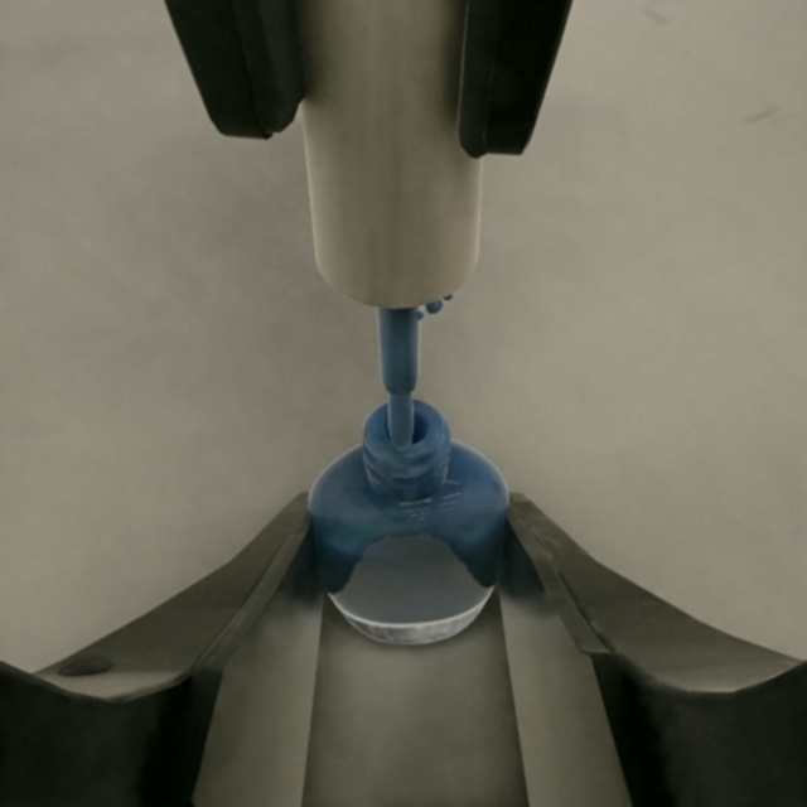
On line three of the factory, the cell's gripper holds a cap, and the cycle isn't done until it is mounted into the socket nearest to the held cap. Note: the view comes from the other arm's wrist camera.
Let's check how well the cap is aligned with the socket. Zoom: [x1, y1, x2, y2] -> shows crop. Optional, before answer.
[270, 280, 530, 540]
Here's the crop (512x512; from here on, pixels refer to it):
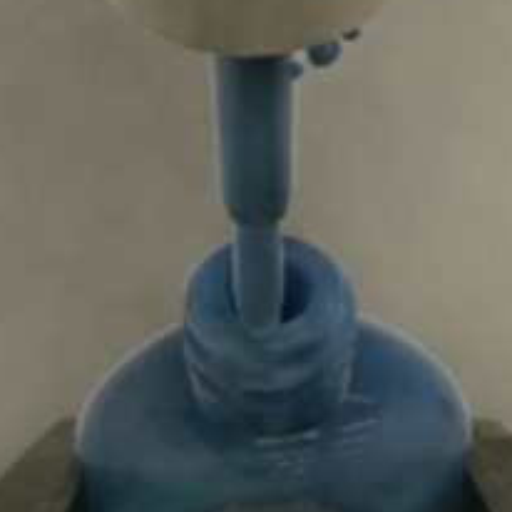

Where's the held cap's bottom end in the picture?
(259, 328)

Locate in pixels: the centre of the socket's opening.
(268, 288)

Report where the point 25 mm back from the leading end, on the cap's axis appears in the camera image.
(253, 71)

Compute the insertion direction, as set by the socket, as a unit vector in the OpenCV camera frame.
[0.01, 0.63, 0.78]

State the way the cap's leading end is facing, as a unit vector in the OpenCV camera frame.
[0.01, 0.62, 0.78]

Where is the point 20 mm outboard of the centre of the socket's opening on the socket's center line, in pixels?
(264, 93)

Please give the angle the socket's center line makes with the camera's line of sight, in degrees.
37 degrees

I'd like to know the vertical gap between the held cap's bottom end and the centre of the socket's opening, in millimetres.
2 mm

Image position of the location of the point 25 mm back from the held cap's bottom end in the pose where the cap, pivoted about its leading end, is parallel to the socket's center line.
(253, 70)

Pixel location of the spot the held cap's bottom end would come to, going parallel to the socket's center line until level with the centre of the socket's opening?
(260, 343)

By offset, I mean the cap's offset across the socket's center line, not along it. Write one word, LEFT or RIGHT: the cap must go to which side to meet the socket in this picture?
RIGHT

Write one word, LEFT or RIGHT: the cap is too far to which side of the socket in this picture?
LEFT

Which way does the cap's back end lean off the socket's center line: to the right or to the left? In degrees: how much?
0 degrees

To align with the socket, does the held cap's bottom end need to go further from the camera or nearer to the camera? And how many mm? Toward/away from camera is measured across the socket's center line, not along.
further, 5 mm
